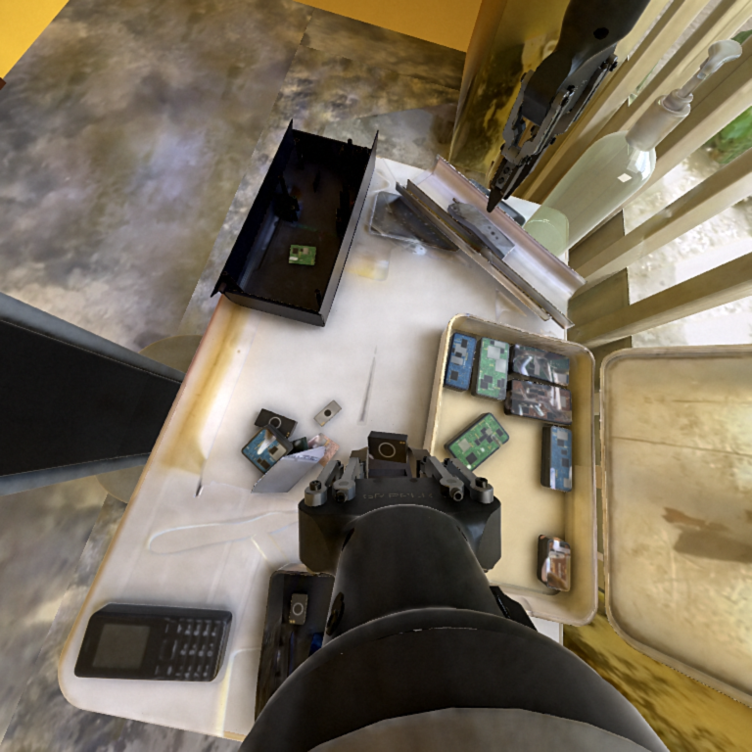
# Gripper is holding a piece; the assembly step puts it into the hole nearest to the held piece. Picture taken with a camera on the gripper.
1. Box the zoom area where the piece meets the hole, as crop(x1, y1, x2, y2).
crop(330, 410, 430, 510)
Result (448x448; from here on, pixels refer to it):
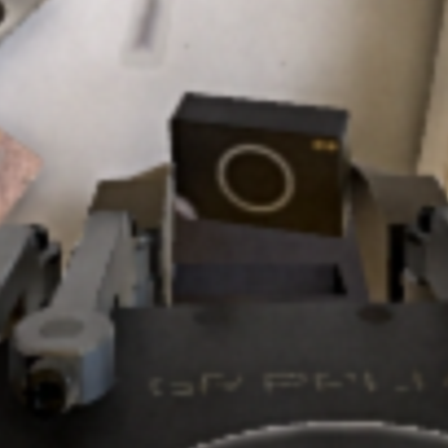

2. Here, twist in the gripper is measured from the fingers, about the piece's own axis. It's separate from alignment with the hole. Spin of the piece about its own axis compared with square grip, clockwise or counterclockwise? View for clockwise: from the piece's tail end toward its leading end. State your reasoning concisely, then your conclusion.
Across its leading end, its midline runs from (181, 200) to (347, 222)
Square in the fingers, that would run from (177, 215) to (348, 207)
So it's rolled about 16° clockwise
So: clockwise

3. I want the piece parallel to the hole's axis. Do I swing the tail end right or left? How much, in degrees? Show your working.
Leading end at (262, 211)
20 mm back along its center line: (259, 129)
If it were straight, that would be at (268, 123)
The difference has a component of 8.2 px left
At about 4.85 px/mm, that's 8.2 / 4.85 = 1.7 mm
Its tail end leans asin(1.7 / 20) = 5° that way, so its leading end points right
So: 5° right

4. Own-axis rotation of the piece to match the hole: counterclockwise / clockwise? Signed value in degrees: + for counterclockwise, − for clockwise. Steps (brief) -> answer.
Across its leading end, its midline runs from (181, 200) to (347, 222)
Matched to the hole, that would run from (177, 218) to (347, 204)
So it's rolled about 19° clockwise
So: 19

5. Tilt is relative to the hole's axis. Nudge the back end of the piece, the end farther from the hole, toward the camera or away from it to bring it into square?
Away from it

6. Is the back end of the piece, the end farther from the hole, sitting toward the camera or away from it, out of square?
Toward the camera
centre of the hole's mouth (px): (257, 279)
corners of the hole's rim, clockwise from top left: (171, 263), (337, 264), (347, 296), (172, 295)
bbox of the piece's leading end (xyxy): [174, 185, 351, 239]
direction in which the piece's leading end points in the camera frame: [0.05, 0.95, 0.32]
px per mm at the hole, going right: 4.7
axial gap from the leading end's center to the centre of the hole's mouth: 16.0 mm
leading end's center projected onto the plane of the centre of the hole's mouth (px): (258, 280)
